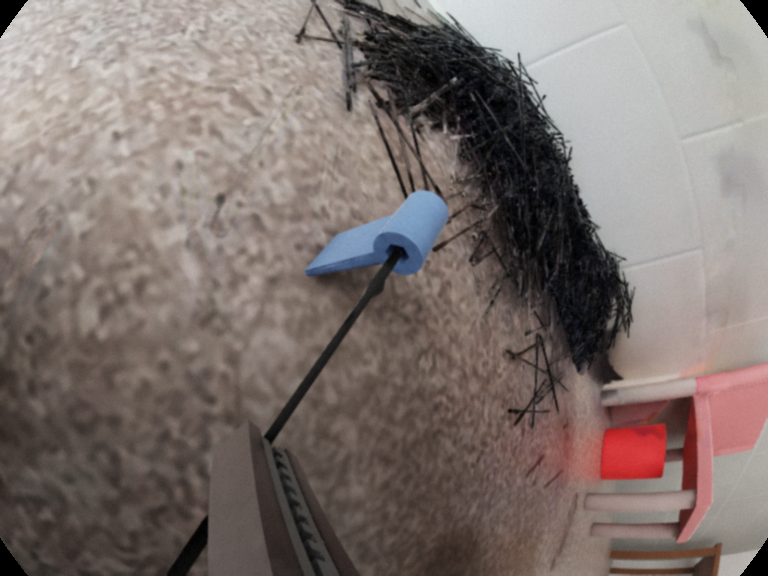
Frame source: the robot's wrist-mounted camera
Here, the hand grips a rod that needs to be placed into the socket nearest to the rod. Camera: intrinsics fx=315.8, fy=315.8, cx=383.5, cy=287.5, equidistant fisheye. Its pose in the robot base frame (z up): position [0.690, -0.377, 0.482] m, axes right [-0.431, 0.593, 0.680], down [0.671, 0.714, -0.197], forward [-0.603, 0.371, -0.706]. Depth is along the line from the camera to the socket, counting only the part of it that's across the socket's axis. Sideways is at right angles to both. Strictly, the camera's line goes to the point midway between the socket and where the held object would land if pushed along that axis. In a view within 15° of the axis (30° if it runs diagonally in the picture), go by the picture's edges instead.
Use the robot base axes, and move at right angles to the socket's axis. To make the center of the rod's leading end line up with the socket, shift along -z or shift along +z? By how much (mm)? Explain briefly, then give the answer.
Move right ≈ 0.1 mm, along [0.00, 0.90, 0.44]
Move to the far side ≈ 4.5 mm, along [0.00, 0.44, -0.90]
z: 0.1 × 0.44 + 4.5 × -0.9 = -4.0 mm
So: 4.0 mm -z

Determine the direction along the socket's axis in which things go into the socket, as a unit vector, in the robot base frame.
[-1.00, 0.00, 0.00]

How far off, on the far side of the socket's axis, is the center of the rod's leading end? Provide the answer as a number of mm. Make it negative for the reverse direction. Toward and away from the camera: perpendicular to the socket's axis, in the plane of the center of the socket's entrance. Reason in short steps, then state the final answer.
Leading end at [399, 251], socket at [397, 254]
Gap along the axis ≈ 2.5 mm
Pushed straight in, it lands at [401, 247]
Its miss has a component of 8.5 px to the near side
Scale that way ≈ 1.9 px/mm
Offset = 8.5 / 1.9 = 4.5 mm
So: -4.5

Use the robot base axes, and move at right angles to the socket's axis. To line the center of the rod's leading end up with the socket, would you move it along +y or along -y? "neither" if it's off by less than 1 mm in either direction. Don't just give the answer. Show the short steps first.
Move right ≈ 0.1 mm, along [0.00, 0.90, 0.44]
Move to the far side ≈ 4.5 mm, along [0.00, 0.44, -0.90]
y: 0.1 × 0.9 + 4.5 × 0.44 = 2.1 mm
So: +y

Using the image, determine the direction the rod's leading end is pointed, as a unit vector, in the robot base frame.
[-1.00, 0.04, -0.05]

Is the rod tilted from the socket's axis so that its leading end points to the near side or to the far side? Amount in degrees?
4 degrees to the far side

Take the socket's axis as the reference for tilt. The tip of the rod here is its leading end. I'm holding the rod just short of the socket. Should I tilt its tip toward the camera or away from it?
Toward the camera.
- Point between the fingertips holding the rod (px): [255, 458]
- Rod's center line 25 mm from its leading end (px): [366, 296]
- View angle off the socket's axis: 47 degrees
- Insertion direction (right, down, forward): [0.43, -0.67, 0.60]
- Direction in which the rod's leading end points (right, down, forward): [0.42, -0.63, 0.65]
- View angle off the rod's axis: 42 degrees
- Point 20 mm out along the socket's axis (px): [372, 290]
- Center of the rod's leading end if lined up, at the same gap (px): [394, 258]
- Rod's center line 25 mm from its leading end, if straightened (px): [366, 300]
